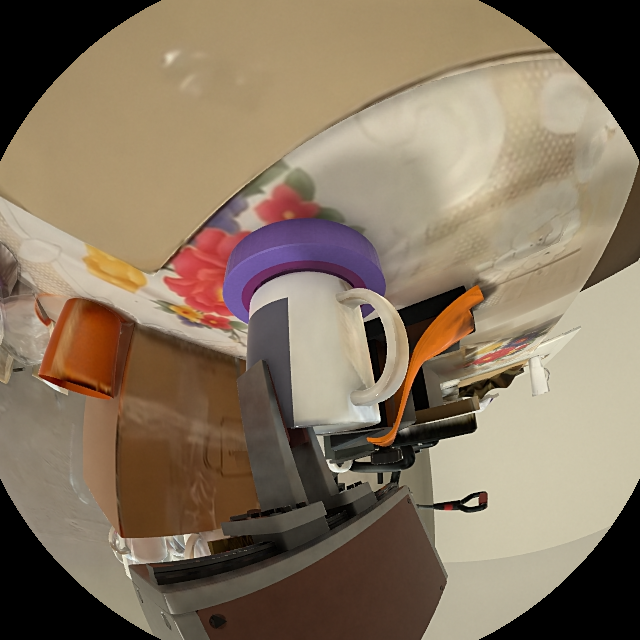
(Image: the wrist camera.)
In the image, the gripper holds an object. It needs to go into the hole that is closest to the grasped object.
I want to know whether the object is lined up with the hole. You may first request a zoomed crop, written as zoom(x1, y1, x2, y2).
zoom(140, 210, 460, 530)
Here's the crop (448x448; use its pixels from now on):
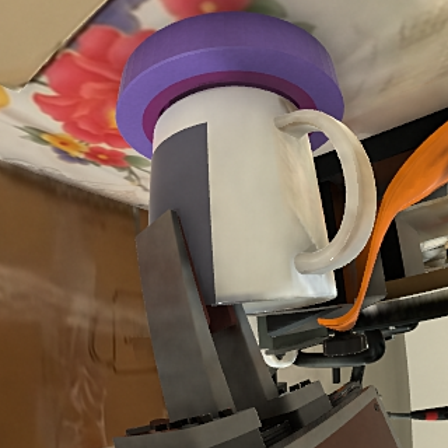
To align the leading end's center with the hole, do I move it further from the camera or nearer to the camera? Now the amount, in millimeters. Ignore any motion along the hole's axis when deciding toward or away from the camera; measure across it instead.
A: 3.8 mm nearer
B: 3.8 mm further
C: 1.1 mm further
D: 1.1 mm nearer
B
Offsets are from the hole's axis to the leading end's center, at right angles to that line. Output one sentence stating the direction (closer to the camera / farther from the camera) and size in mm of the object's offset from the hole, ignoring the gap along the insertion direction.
The object is 3.8 mm closer to the camera.
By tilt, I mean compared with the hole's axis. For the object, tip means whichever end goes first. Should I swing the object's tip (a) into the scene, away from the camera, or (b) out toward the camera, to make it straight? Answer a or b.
b
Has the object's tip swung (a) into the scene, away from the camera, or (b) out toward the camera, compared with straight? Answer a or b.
a
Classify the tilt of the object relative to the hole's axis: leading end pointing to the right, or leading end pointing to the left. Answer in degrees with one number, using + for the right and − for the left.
-1
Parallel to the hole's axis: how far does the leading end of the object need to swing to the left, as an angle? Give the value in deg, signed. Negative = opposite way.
-1
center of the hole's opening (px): x=230, y=128
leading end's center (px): x=229, y=129
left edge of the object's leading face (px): x=160, y=134
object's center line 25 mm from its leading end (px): x=232, y=171
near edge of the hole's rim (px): x=228, y=81
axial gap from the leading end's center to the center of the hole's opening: 3.1 mm
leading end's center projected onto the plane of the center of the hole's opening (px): x=229, y=125
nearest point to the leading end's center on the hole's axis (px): x=230, y=133
